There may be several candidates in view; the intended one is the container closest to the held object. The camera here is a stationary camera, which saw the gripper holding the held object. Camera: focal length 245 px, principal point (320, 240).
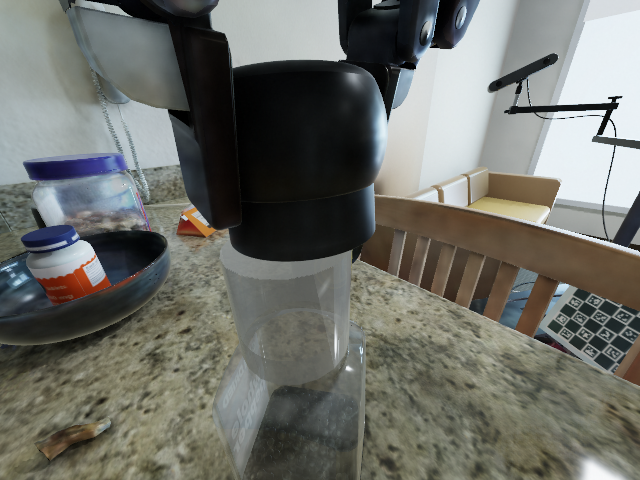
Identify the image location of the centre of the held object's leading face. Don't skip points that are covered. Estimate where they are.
(303, 228)
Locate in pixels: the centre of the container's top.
(287, 243)
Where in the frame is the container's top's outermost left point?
(220, 248)
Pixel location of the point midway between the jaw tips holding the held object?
(294, 199)
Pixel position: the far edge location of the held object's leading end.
(300, 209)
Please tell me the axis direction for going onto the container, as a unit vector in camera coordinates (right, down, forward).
[0.03, 0.90, 0.43]
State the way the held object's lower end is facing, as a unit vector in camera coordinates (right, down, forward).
[0.07, 0.92, 0.39]
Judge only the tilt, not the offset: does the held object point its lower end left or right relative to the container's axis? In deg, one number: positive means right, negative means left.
+2
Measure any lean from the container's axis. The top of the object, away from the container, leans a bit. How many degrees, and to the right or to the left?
2° to the left
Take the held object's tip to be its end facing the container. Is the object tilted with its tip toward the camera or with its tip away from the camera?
It's tilted 3° with its tip toward the camera.
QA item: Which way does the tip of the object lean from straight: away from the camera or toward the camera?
The tip leans 3° toward the camera.
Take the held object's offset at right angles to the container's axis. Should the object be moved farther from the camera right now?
No
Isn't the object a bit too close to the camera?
No
